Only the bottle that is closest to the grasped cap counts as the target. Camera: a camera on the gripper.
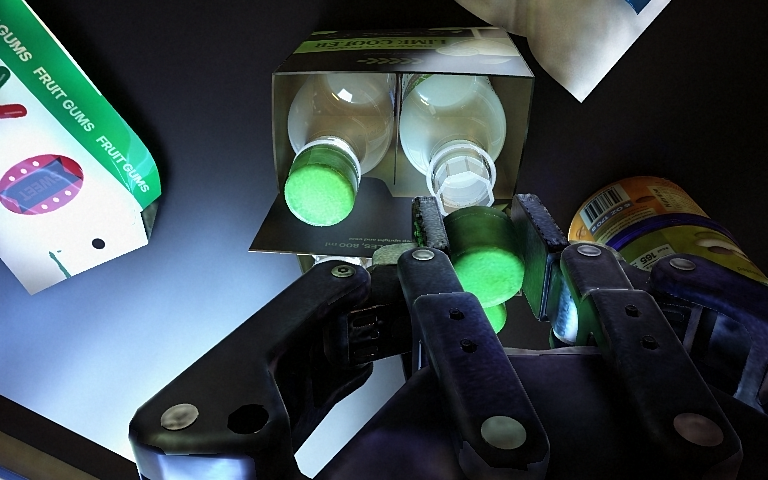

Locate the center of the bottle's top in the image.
(464, 197)
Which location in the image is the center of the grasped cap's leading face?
(473, 239)
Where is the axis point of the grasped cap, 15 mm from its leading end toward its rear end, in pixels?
(481, 273)
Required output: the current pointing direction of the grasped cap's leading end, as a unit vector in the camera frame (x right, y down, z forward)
[-0.02, -0.64, 0.77]
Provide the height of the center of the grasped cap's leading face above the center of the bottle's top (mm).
32.6 mm
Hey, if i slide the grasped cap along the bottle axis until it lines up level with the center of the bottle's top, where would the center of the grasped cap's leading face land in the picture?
(464, 192)
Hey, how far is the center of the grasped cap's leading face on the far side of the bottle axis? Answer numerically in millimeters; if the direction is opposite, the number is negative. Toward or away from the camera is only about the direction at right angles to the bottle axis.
-2.1
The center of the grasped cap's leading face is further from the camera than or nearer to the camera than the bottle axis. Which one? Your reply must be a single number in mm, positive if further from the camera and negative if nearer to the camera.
-2.1
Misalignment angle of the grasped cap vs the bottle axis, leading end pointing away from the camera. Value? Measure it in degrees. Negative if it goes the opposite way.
-9.8
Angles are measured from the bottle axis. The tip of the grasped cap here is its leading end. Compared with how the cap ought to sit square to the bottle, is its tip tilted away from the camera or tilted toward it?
Toward it
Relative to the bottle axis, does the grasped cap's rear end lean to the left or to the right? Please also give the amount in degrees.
Right, 1.2°
